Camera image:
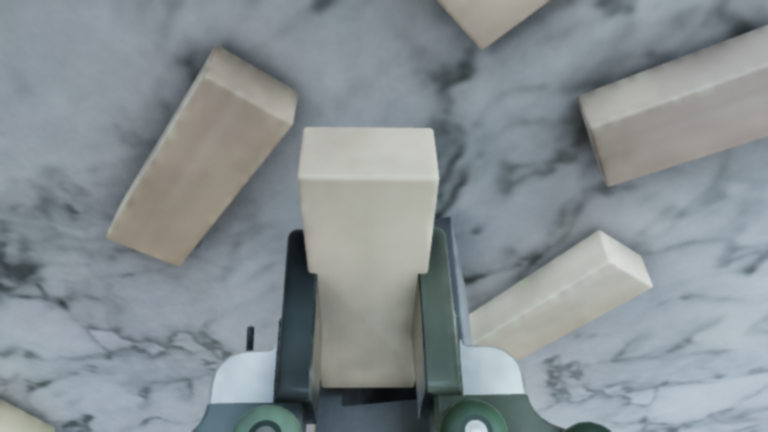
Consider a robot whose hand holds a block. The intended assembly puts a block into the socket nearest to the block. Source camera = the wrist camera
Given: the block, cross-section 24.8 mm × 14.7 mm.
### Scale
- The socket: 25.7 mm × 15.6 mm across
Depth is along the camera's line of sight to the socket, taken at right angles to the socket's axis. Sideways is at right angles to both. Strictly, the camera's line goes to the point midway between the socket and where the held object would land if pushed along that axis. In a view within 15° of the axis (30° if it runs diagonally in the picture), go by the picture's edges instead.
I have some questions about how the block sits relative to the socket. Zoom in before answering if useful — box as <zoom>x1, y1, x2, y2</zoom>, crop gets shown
<zoom>30, 2, 460, 432</zoom>
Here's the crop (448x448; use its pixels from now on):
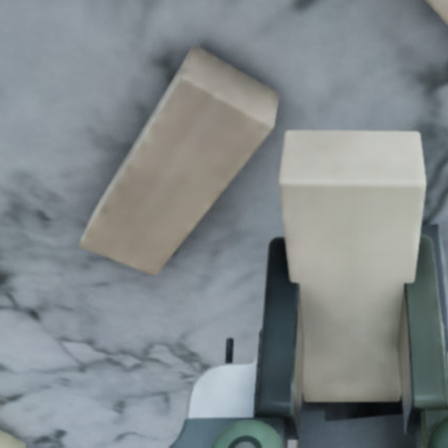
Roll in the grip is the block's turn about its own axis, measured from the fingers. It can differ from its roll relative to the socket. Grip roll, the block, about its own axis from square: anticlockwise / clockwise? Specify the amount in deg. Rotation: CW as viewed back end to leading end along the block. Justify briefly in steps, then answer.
Across its leading end, its midline runs from (304, 377) to (398, 377)
Square in the fingers, that would run from (304, 378) to (398, 376)
So it's rolled about 1° clockwise
Final answer: 1° clockwise
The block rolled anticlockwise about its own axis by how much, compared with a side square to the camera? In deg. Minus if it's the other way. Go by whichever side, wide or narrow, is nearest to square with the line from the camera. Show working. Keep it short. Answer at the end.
Across its leading end, its midline runs from (304, 377) to (398, 377)
Square to the camera, that would run from (304, 377) to (398, 377)
So it's rolled about 0°
Final answer: 0
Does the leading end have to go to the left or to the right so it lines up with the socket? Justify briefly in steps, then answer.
Leading end at (352, 377), socket at (371, 389)
Gap along the axis ≈ 6.9 mm
Pushed straight in, it lands at (358, 389)
Its miss has a component of 12.0 px to the left
Scale that way ≈ 3.72 px/mm
Offset = 12.0 / 3.72 = 3.2 mm
Final answer: Right
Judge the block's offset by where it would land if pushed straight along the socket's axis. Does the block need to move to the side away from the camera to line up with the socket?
No
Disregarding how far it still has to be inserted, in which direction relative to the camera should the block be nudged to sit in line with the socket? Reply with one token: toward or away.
toward
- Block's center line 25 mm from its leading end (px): (352, 322)
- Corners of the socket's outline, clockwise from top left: (327, 368), (416, 358), (419, 412), (324, 421)
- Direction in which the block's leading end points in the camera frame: [-0.02, 0.70, 0.72]
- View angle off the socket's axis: 30°
